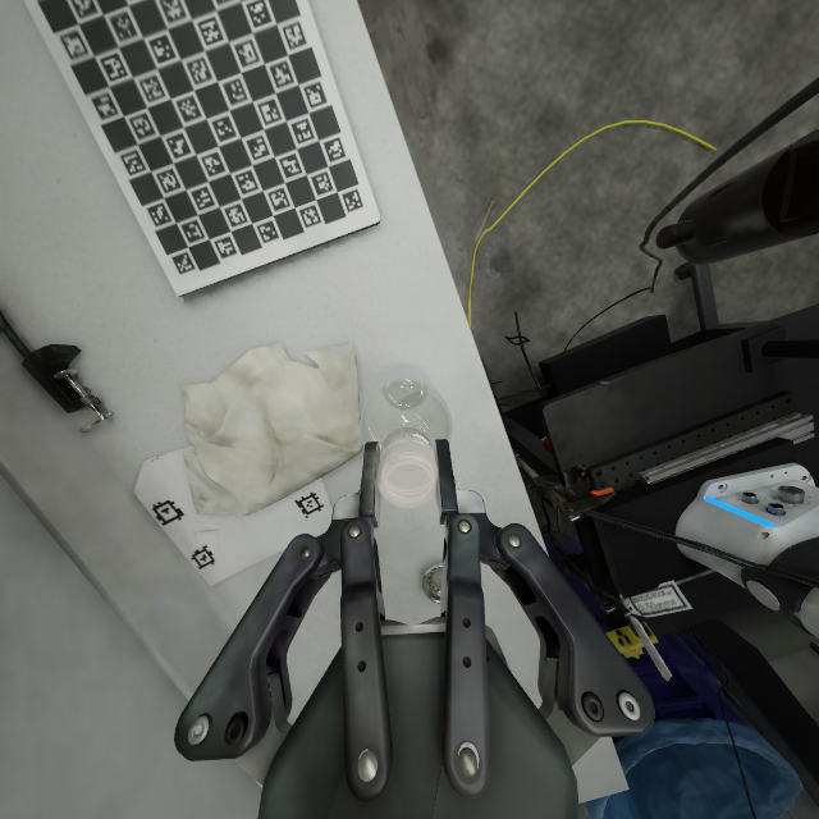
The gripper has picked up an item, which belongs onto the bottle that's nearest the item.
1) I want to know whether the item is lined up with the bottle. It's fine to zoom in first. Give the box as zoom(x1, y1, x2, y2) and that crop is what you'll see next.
zoom(320, 400, 450, 530)
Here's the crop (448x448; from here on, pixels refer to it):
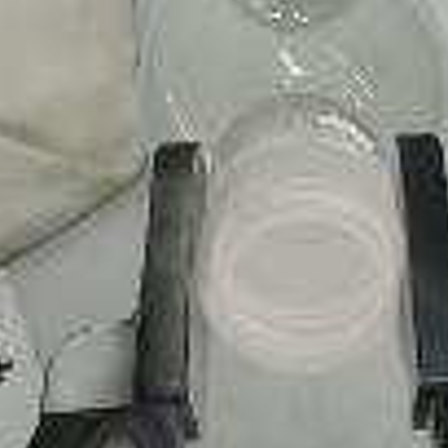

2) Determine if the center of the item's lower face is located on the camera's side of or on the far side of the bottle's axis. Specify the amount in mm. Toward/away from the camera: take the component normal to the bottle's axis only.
0.2 mm to the far side

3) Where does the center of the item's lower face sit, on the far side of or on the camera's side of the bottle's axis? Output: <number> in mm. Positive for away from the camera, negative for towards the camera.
0.2

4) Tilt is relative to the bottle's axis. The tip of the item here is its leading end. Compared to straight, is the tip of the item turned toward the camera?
Yes

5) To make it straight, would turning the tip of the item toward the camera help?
No

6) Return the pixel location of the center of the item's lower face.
(301, 216)

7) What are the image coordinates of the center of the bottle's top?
(298, 184)

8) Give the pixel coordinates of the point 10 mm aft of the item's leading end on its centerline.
(302, 251)

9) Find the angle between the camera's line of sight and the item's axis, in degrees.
30

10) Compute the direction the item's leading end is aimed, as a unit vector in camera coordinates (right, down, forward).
[-0.02, -0.33, 0.94]

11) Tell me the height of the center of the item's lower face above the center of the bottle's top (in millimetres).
12.5

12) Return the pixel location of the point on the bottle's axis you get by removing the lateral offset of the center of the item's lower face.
(298, 215)

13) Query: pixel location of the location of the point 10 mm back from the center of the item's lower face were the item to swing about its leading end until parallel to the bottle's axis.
(302, 244)

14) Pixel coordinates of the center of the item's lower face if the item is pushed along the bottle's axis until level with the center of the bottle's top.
(300, 185)

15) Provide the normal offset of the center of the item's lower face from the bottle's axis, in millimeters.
0.5

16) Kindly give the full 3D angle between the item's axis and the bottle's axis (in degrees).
6
